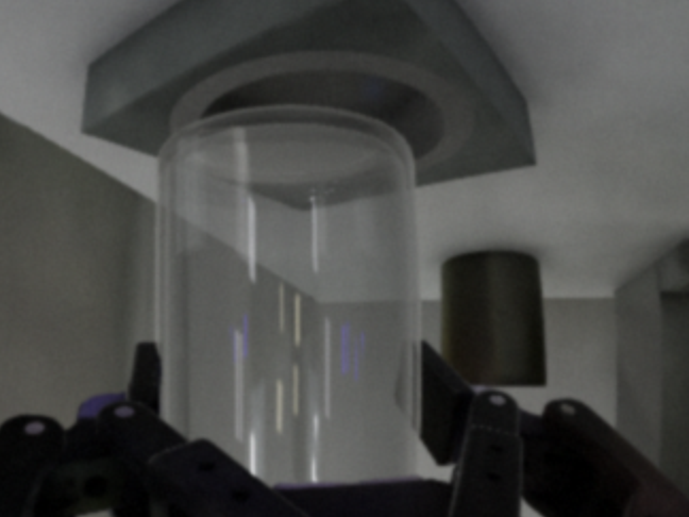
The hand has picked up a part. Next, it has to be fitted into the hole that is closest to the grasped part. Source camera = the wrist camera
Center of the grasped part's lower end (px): (284, 146)
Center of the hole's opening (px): (322, 134)
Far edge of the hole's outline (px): (320, 178)
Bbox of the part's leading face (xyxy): [166, 100, 401, 177]
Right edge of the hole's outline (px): (442, 137)
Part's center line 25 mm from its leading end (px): (287, 228)
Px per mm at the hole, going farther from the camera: 1.4
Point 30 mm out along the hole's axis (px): (325, 227)
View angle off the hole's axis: 64.5°
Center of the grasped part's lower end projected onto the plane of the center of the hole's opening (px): (283, 126)
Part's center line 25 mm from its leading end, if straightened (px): (285, 226)
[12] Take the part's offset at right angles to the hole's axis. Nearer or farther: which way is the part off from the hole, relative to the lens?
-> Nearer
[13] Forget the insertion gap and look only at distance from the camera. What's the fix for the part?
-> Move it away from the camera.
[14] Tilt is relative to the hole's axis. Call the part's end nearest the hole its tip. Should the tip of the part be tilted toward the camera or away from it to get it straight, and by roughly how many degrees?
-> Away from the camera, 5.7°
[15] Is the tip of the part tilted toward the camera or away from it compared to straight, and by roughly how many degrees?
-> Toward the camera, 5.7°
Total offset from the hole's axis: 0.013 m
